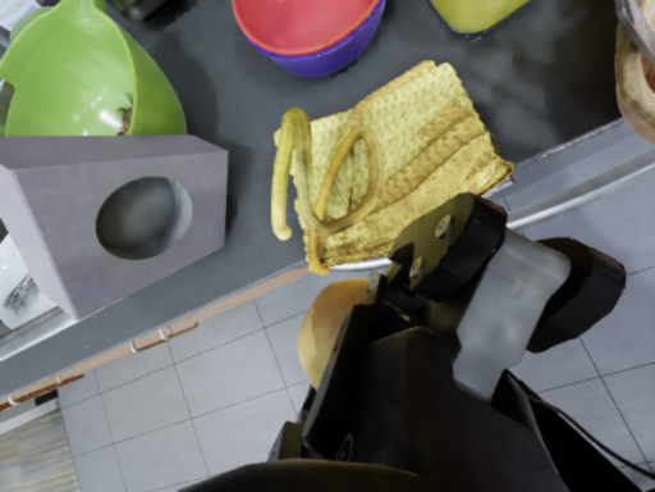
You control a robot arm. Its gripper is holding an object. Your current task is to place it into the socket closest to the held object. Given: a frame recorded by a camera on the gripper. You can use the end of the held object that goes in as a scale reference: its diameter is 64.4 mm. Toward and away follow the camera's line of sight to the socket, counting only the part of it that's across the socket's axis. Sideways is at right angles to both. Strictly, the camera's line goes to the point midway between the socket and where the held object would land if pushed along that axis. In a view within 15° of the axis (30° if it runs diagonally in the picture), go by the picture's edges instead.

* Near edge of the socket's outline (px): (109, 194)
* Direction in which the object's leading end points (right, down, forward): [-0.89, -0.45, 0.09]
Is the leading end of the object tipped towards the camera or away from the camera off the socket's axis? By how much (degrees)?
Towards, 8.0°
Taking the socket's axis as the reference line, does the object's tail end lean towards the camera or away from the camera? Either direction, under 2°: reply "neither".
Away
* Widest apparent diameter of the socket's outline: 101 px
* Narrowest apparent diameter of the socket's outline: 78 px
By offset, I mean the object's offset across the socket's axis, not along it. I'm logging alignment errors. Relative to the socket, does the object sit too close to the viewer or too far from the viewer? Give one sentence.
It sits too close to the viewer.
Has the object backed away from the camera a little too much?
No
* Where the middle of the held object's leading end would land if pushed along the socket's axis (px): (148, 217)
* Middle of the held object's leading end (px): (308, 311)
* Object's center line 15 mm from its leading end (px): (331, 324)
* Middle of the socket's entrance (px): (152, 219)
